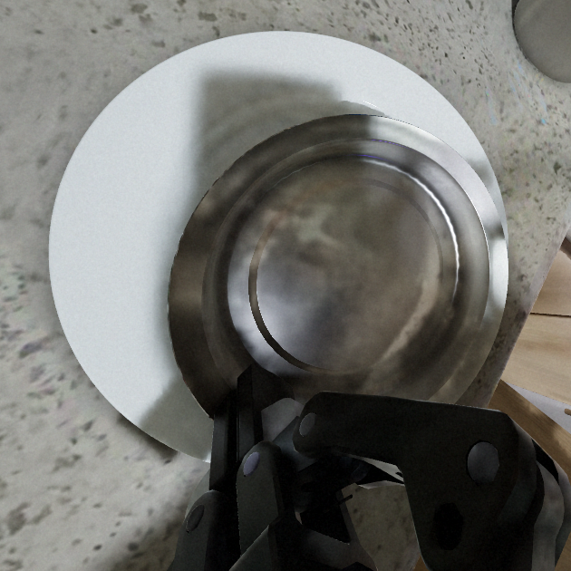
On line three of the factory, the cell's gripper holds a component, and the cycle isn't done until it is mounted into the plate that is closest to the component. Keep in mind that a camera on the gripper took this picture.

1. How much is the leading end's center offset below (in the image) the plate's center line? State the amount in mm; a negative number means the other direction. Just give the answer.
27.1
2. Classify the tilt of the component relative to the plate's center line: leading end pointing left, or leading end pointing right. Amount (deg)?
left, 4°
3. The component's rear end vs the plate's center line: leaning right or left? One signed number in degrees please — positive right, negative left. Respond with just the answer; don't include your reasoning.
4
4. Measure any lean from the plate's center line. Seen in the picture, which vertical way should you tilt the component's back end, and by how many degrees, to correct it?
Up, 11°
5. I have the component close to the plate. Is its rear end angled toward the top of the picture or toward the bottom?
Bottom
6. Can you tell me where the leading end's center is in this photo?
[357, 275]
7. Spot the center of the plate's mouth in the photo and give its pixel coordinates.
[342, 223]
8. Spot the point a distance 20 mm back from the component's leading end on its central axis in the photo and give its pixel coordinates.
[372, 283]
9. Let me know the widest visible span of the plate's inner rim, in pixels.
410 px
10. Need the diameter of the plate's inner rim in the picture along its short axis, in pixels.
401 px
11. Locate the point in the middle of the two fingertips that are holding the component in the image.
[256, 389]
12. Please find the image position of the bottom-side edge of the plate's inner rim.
[332, 445]
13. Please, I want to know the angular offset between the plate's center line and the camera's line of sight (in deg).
16°
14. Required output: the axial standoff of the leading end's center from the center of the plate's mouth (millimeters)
15.9 mm
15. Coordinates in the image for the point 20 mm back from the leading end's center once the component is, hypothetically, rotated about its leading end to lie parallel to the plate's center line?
[370, 273]
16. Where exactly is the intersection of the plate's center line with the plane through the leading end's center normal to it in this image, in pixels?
[350, 218]
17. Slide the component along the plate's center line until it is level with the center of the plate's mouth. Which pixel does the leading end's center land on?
[349, 276]
